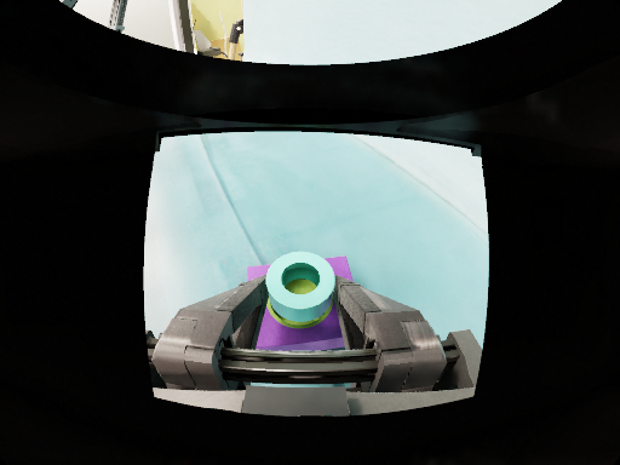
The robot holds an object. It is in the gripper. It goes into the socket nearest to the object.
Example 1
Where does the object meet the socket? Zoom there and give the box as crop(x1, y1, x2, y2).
crop(250, 250, 380, 380)
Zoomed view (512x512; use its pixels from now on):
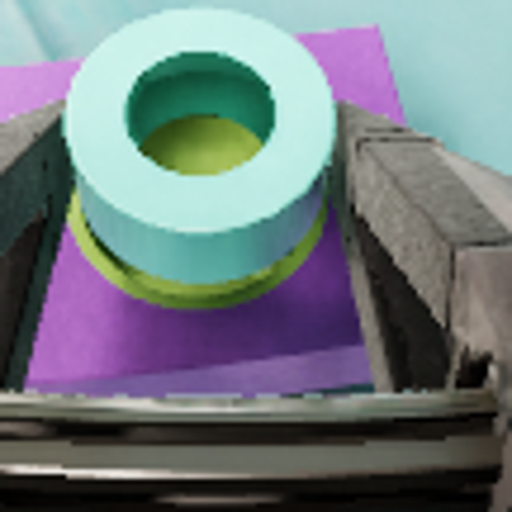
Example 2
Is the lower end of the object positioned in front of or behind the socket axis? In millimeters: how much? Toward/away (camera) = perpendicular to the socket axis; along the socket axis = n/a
In front, 5.1 mm
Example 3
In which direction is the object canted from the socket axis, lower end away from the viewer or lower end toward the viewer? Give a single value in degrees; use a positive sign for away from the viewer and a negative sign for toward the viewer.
-2
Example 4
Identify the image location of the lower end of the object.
(201, 171)
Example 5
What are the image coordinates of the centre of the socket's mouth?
(196, 186)
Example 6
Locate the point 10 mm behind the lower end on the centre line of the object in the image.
(200, 141)
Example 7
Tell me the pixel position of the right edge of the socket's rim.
(314, 180)
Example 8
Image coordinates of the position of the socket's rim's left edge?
(79, 190)
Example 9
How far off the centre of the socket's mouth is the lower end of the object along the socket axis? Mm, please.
15.3 mm
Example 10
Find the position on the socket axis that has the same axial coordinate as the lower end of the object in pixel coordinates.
(194, 146)
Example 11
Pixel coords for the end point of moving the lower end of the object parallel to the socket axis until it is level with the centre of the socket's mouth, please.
(202, 210)
